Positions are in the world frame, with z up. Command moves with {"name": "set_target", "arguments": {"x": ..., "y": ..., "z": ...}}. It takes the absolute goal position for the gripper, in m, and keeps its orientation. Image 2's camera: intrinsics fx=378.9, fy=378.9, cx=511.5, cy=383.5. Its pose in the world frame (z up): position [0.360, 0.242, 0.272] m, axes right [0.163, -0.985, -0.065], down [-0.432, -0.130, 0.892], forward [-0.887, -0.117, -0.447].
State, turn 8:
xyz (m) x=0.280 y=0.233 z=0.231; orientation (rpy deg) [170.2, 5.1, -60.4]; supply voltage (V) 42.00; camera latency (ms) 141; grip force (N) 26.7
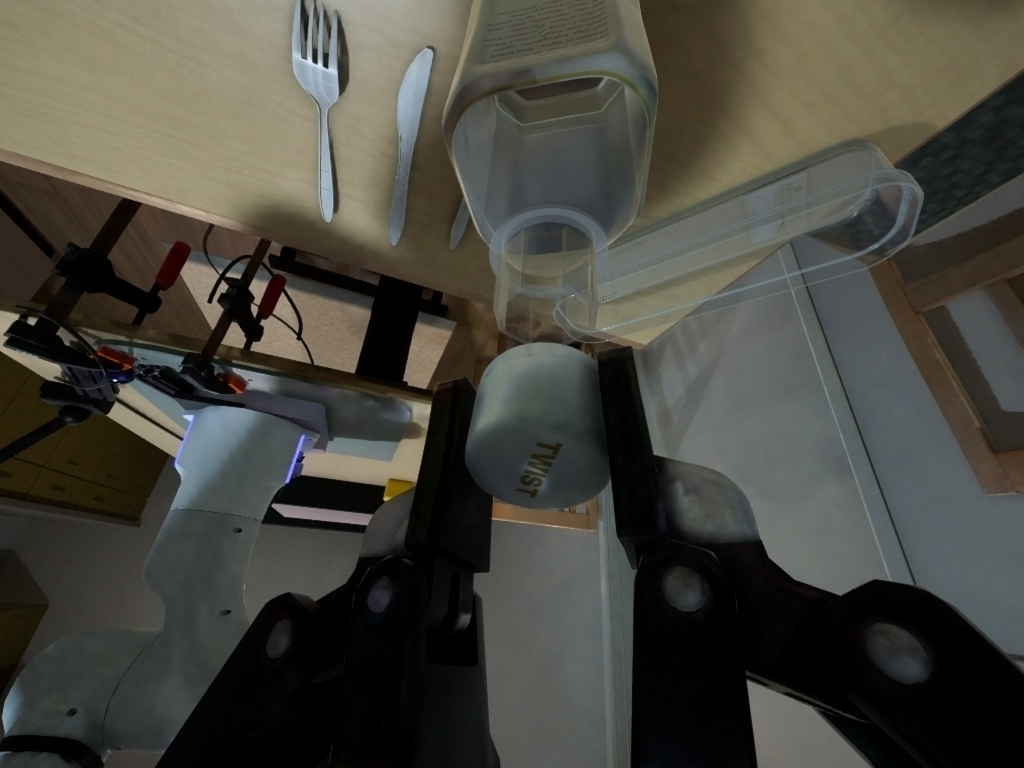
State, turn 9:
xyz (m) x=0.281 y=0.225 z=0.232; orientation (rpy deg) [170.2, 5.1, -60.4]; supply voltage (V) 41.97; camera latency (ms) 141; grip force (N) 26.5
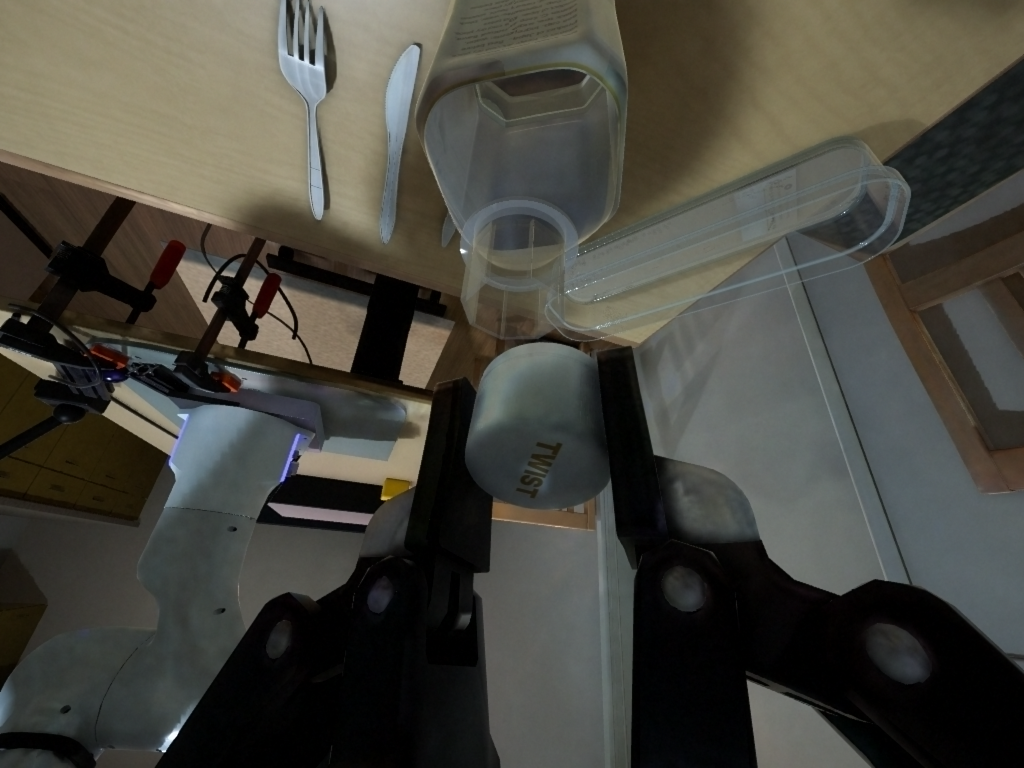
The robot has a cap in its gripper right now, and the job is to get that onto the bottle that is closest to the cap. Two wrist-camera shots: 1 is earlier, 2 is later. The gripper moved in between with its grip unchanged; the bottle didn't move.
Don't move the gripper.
{"name": "set_target", "arguments": {"x": 0.281, "y": 0.225, "z": 0.232}}
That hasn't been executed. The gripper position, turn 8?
x=0.280 y=0.233 z=0.231
